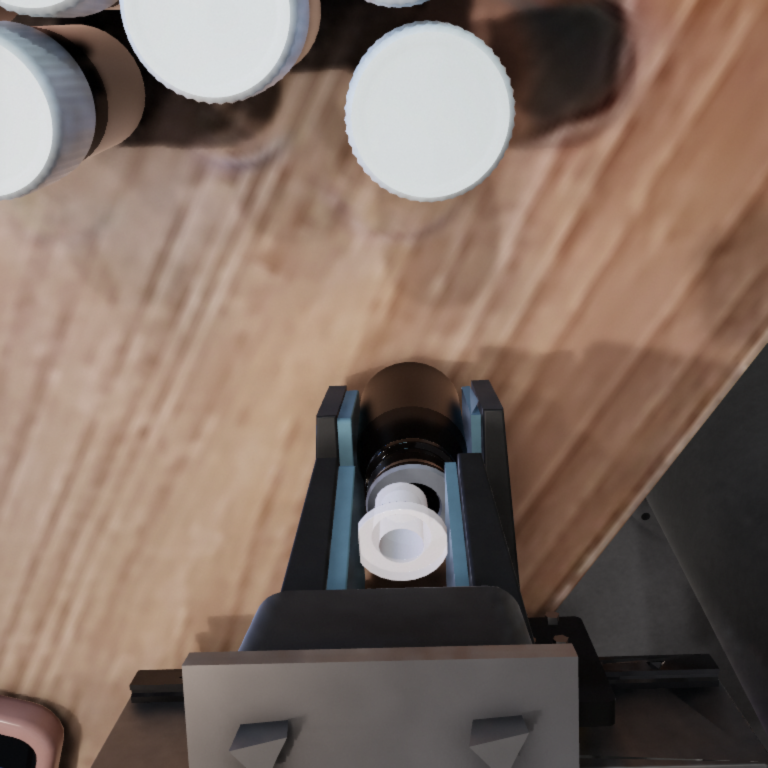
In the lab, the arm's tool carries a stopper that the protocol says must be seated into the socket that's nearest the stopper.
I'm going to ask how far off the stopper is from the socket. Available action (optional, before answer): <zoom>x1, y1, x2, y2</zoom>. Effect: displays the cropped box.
<zoom>330, 410, 490, 570</zoom>
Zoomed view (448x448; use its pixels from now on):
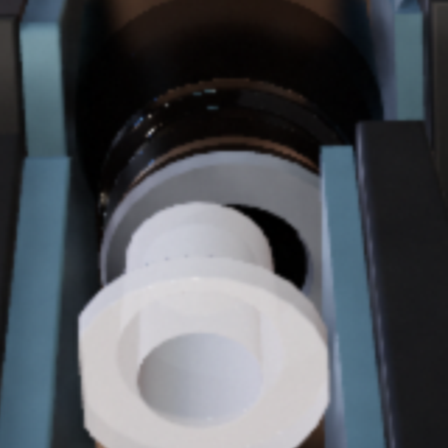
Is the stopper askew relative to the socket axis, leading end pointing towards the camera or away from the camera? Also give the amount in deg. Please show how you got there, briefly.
Leading end at (198, 259)
10 mm back along its center line: (200, 356)
If it were straight, that would be at (199, 345)
The difference has a component of 11.6 px away from the camera
At about 12.74 px/mm, that's 11.6 / 12.74 = 0.9 mm
Its rear end leans asin(0.9 / 10) = 5° that way, so its leading end points towards the camera
So: 5 degrees towards
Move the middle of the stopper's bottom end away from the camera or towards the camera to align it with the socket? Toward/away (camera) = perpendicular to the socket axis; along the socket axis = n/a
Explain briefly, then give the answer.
Leading end at (198, 259), socket at (232, 272)
Gap along the axis ≈ 5.3 mm
Pushed straight in, it lands at (198, 217)
Its miss has a component of 56.1 px towards the camera
Scale that way ≈ 11.86 px/mm
Offset = 56.1 / 11.86 = 4.7 mm
So: Away
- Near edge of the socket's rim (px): (231, 207)
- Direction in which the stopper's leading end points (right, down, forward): [0.01, -0.50, 0.86]
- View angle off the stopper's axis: 39 degrees
